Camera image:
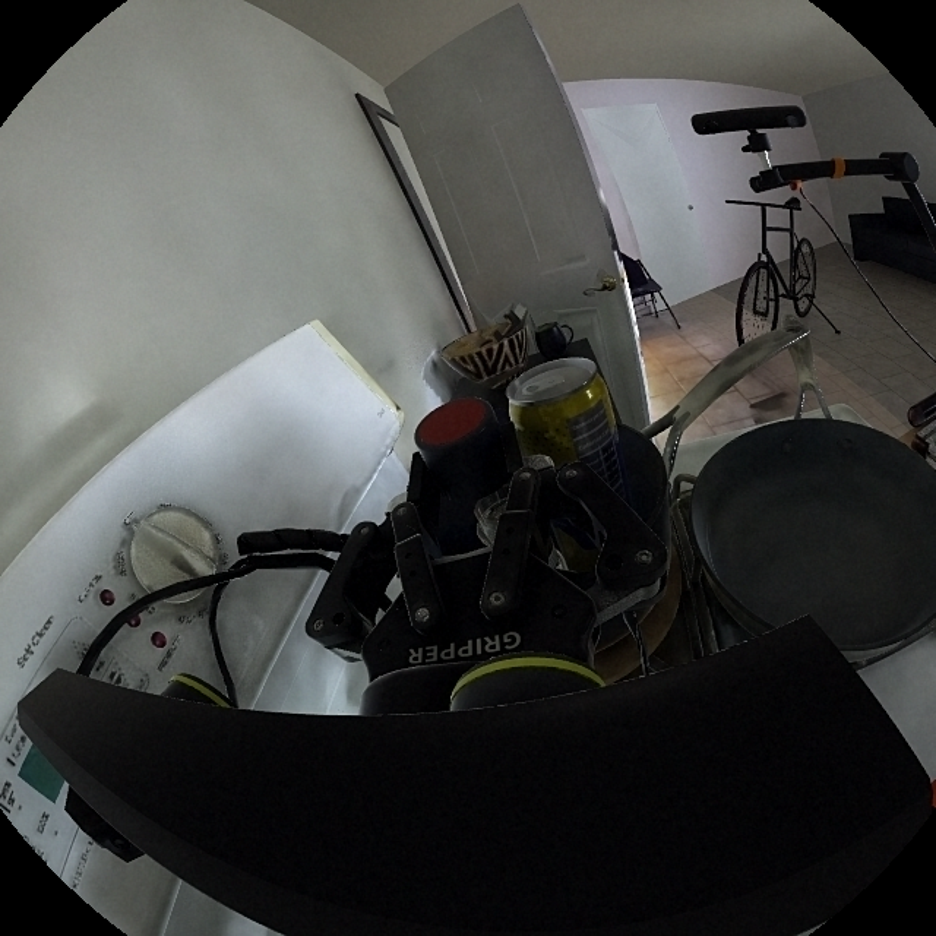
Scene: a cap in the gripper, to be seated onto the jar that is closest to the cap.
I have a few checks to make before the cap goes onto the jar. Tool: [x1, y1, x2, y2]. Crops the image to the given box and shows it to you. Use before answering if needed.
[390, 390, 570, 570]
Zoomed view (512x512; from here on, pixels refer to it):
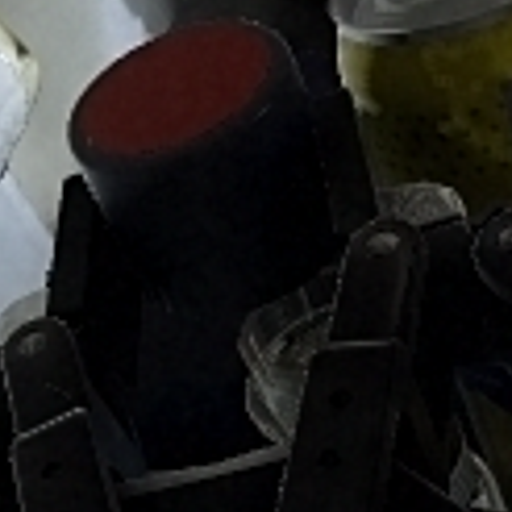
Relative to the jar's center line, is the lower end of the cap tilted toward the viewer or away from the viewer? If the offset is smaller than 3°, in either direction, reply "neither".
Away
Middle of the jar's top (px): x=317, y=318
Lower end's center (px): x=241, y=229
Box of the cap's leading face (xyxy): [131, 150, 356, 319]
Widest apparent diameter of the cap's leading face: 239 px
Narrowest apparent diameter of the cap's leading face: 150 px
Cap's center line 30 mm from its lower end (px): x=181, y=103
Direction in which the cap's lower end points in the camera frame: [0.35, 0.71, 0.61]
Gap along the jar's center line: 24.1 mm
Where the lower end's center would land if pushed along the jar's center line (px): x=287, y=325
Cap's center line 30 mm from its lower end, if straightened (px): x=176, y=93
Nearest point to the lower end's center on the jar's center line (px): x=272, y=220
